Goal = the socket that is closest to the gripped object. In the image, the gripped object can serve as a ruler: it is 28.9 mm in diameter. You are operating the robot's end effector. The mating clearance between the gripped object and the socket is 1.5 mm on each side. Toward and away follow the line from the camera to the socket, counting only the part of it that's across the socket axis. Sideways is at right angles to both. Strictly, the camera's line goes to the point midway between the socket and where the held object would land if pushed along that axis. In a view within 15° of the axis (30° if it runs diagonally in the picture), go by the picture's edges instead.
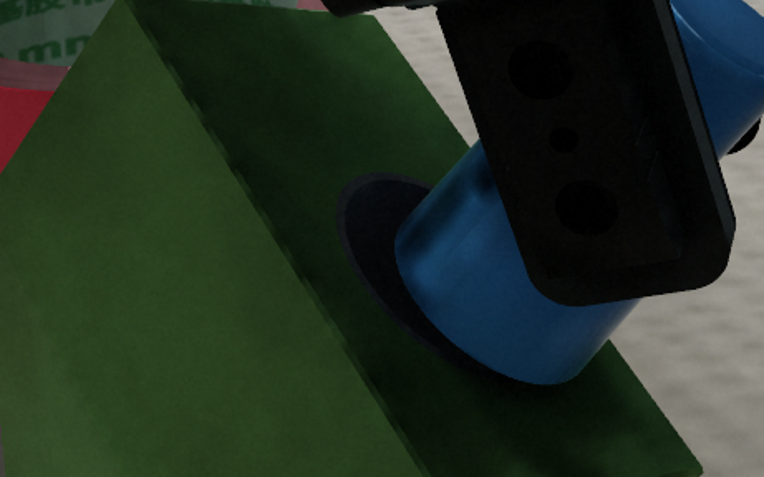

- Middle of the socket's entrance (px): (449, 273)
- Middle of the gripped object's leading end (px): (490, 295)
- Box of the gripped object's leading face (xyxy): [393, 212, 586, 386]
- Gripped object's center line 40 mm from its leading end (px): (690, 69)
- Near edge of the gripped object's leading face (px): (448, 341)
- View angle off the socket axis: 60°
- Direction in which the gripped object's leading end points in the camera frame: [-0.45, 0.68, 0.58]
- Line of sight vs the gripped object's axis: 59°
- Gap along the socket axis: 1 mm
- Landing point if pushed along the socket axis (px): (484, 301)

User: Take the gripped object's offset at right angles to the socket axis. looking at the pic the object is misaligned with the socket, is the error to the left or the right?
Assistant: to the right

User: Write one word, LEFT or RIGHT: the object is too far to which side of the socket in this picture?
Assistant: RIGHT
